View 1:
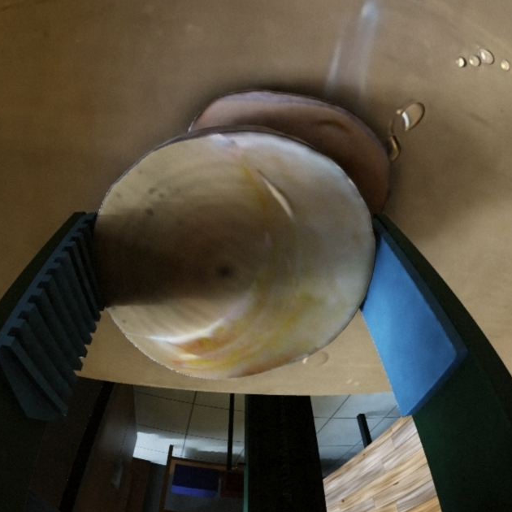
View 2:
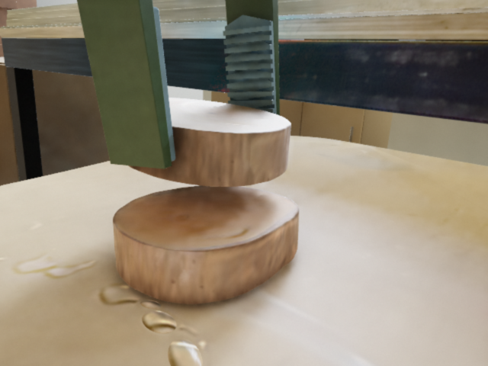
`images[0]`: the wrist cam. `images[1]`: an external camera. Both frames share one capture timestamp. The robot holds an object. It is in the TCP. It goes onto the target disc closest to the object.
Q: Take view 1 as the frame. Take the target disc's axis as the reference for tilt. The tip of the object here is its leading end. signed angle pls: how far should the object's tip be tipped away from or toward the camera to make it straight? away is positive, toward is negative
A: -4°
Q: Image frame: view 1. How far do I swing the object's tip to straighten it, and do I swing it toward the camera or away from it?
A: 4°, toward the camera
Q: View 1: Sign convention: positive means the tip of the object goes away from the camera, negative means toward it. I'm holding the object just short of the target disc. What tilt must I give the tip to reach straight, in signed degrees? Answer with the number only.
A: -4
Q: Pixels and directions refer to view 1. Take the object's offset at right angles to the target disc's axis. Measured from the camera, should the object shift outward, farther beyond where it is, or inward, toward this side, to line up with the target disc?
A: Inward
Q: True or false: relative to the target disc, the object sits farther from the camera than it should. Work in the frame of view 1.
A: True
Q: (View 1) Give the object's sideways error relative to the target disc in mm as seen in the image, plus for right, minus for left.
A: -20.6 mm
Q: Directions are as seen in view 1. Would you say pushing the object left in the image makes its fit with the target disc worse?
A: Yes
